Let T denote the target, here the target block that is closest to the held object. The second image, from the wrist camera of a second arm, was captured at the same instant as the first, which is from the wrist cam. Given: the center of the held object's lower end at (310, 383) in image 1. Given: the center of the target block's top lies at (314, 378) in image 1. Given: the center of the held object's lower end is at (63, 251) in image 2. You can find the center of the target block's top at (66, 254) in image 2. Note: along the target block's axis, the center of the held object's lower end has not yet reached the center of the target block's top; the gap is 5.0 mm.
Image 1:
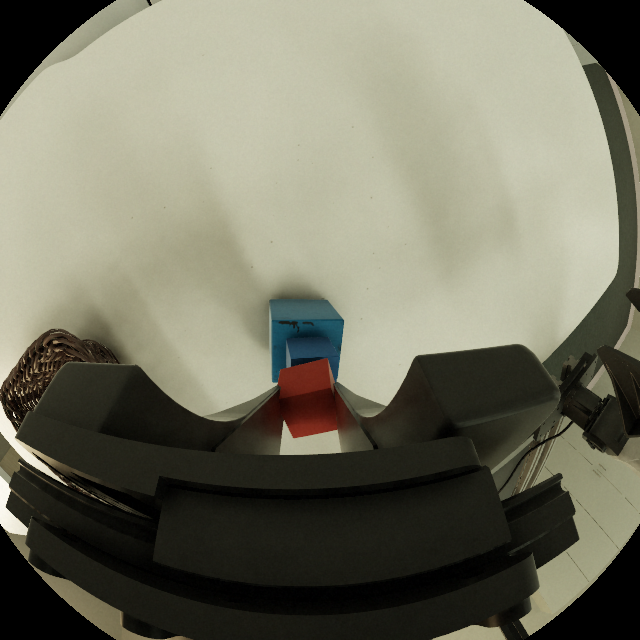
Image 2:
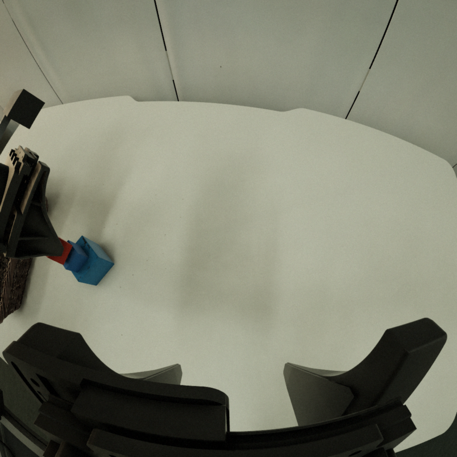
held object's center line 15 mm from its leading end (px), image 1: (310, 399)
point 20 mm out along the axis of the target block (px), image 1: (321, 397)
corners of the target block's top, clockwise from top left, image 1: (290, 358), (339, 355), (335, 395), (290, 398)
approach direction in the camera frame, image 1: [-0.20, -0.35, 0.91]
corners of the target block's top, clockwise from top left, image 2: (68, 239), (77, 253), (65, 269), (56, 255)
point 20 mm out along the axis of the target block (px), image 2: (57, 250)
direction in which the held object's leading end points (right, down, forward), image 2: [0.16, 0.42, 0.89]
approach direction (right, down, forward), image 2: [0.02, 0.34, 0.94]
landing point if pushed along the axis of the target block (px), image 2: (65, 252)
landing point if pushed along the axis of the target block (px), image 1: (309, 378)
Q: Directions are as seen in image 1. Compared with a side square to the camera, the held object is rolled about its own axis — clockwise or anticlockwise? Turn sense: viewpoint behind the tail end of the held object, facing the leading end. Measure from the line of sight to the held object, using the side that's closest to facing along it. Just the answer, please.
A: anticlockwise
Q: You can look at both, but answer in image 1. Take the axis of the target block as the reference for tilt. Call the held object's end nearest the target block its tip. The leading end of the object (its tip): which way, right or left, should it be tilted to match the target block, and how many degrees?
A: Left, 10°
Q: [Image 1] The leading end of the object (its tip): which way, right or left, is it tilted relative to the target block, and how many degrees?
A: Right, 10°
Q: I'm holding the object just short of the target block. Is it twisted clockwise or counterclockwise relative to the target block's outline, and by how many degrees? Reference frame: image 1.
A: Counterclockwise, 18 degrees.
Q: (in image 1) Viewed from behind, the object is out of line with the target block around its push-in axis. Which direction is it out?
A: Counterclockwise
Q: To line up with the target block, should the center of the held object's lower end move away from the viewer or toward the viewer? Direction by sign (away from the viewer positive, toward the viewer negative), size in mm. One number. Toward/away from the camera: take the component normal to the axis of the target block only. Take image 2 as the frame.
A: -3
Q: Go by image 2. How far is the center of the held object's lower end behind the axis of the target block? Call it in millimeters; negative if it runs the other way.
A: 3
